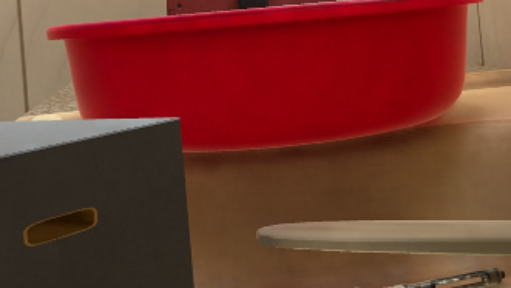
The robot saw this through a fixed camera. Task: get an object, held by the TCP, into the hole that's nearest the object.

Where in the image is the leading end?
(259, 233)
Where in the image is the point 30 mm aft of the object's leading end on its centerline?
(466, 236)
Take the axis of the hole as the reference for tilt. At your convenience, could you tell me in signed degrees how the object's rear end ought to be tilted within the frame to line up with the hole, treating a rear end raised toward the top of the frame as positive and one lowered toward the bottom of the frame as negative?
-1.7°
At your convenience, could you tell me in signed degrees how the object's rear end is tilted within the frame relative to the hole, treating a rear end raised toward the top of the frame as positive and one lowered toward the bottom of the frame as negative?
+1.7°
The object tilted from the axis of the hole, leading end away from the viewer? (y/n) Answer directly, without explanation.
no
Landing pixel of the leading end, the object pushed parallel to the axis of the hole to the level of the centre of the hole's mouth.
(88, 225)
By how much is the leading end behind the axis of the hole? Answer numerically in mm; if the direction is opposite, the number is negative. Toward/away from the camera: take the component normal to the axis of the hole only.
+5.5
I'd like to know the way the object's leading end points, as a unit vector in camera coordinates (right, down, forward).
[-0.87, 0.11, 0.49]
